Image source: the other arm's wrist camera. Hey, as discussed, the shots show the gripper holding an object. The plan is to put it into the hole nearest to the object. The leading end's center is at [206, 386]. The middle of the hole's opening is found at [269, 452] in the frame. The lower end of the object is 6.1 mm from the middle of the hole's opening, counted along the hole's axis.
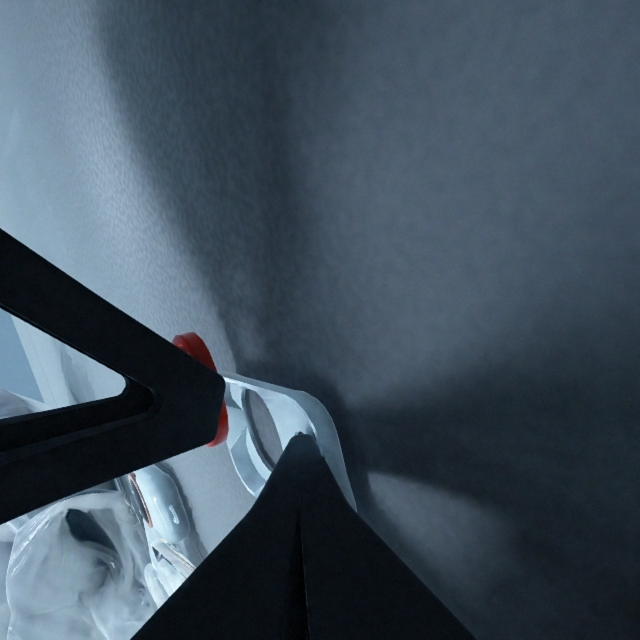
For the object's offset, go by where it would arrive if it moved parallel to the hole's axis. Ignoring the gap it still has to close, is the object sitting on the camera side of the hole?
No
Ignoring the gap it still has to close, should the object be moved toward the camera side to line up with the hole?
Yes
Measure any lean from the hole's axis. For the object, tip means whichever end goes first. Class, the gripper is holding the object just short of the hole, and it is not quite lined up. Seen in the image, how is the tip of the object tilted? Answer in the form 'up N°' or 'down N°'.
down 4°
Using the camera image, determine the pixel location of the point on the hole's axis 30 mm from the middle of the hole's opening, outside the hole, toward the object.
[148, 517]
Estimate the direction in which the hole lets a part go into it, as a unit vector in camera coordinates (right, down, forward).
[0.79, -0.31, 0.53]
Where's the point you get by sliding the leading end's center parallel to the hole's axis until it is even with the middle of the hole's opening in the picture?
[228, 377]
